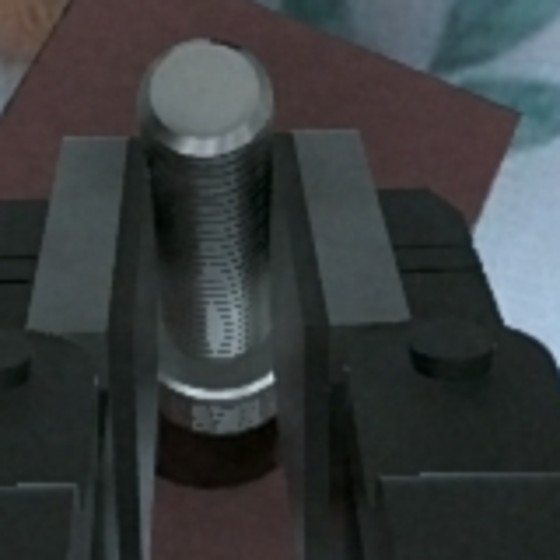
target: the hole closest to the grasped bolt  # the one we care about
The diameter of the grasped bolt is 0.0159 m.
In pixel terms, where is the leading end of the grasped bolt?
(220, 355)
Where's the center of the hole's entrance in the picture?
(207, 387)
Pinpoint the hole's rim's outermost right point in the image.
(314, 410)
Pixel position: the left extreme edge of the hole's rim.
(100, 365)
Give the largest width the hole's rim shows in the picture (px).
219
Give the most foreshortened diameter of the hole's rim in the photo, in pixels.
198
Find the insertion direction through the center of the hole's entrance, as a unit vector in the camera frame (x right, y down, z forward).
[-0.07, 0.50, 0.86]
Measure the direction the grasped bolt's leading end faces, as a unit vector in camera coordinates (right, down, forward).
[0.05, 0.44, 0.89]
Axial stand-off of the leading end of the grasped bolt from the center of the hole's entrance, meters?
0.008 m
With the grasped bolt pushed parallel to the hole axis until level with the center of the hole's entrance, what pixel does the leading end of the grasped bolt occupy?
(212, 390)
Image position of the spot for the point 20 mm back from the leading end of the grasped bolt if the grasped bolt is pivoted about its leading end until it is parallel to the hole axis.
(241, 252)
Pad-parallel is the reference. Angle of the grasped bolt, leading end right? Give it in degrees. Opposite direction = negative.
+1.1
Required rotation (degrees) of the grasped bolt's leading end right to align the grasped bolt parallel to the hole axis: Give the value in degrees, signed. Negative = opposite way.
-5.7
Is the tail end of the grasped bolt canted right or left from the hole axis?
Left
